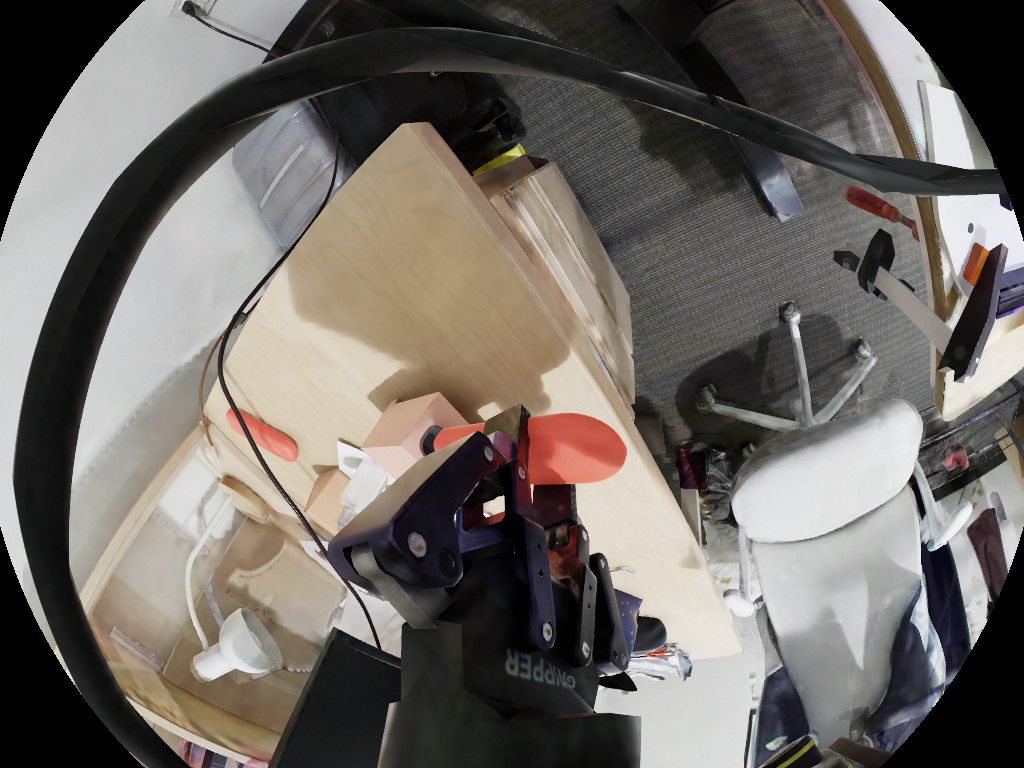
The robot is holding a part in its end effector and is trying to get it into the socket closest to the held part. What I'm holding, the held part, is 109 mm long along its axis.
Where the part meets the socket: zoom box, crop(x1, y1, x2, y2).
crop(350, 320, 690, 660)
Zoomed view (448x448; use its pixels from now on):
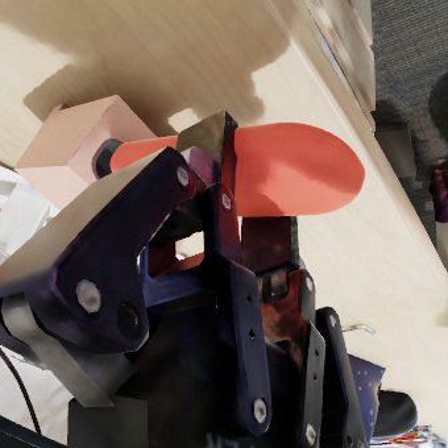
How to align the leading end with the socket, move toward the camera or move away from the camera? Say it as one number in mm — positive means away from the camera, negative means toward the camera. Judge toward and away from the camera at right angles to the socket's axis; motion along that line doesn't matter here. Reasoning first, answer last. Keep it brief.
Leading end at [144, 180], socket at [131, 181]
Gap along the axis ≈ 12.6 mm
Pushed straight in, it lands at [128, 180]
Its miss has a component of 3.1 px toward the camera
Scale that way ≈ 1.69 px/mm
Offset = 3.1 / 1.69 = 1.8 mm
Final answer: 1.8
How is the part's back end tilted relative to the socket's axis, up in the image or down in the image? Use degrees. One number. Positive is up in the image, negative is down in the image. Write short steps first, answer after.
Leading end at [144, 180]
50 mm back along its center line: [222, 176]
If it were straight, that would be at [222, 176]
The difference has a component of 0.6 px up in the image
At about 2.6 px/mm, that's 0.6 / 2.6 = 0.2 mm
Its back end leans asin(0.2 / 50) = 0° that way
Final answer: 0
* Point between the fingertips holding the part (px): [240, 162]
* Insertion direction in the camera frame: [-0.71, 0.17, 0.69]
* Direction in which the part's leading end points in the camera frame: [-0.70, 0.17, 0.69]
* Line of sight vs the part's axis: 36 degrees
